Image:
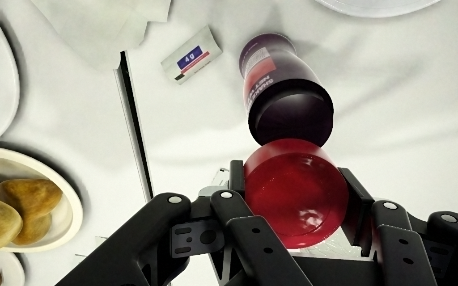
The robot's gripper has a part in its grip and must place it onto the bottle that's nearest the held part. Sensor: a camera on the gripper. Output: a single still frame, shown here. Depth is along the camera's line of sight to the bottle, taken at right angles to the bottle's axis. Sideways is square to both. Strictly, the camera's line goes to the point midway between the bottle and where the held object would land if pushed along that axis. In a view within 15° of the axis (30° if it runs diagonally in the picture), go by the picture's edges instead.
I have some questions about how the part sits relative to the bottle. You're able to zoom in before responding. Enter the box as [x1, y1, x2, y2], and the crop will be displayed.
[150, 50, 370, 270]
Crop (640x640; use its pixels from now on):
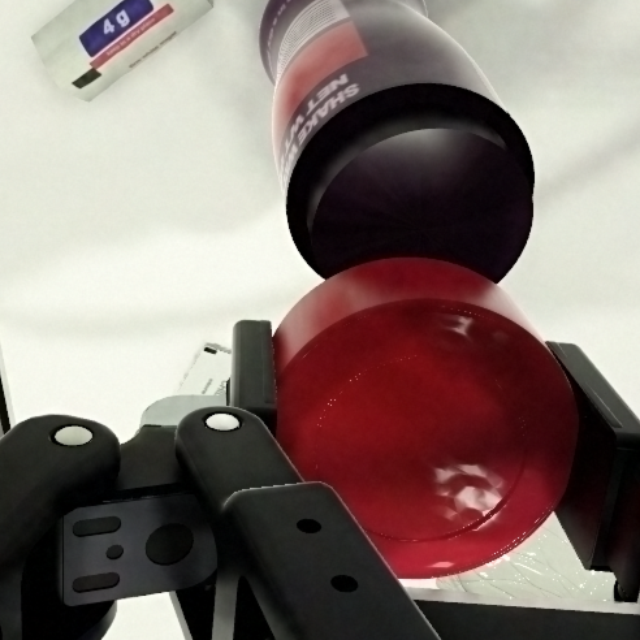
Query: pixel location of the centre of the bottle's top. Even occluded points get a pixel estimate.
[422, 229]
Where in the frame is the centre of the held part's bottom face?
[401, 391]
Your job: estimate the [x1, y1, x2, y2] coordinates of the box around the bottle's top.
[311, 128, 534, 319]
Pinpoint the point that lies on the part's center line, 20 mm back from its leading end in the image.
[418, 449]
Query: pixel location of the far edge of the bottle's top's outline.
[448, 312]
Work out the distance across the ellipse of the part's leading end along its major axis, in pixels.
287 px
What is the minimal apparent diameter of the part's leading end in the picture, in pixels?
254 px
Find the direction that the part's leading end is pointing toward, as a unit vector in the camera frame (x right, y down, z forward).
[0.04, -0.33, 0.94]
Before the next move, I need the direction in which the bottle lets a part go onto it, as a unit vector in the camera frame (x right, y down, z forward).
[-0.04, -0.56, 0.83]
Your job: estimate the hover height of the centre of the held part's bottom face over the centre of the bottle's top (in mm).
28 mm
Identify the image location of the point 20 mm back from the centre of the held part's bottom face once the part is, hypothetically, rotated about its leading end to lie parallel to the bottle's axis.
[426, 476]
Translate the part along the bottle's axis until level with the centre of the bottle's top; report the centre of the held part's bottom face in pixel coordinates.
[374, 298]
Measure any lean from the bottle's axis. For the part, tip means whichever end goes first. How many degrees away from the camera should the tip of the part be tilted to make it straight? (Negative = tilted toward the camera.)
-15.6°
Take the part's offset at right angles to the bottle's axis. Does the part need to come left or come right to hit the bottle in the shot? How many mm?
Right, 13 mm
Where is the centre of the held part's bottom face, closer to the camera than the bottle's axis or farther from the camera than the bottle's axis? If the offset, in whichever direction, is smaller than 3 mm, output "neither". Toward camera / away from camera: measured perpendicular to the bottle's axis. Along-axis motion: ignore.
Farther
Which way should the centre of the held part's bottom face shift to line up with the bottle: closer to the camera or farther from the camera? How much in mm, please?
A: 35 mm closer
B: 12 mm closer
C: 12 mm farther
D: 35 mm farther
B
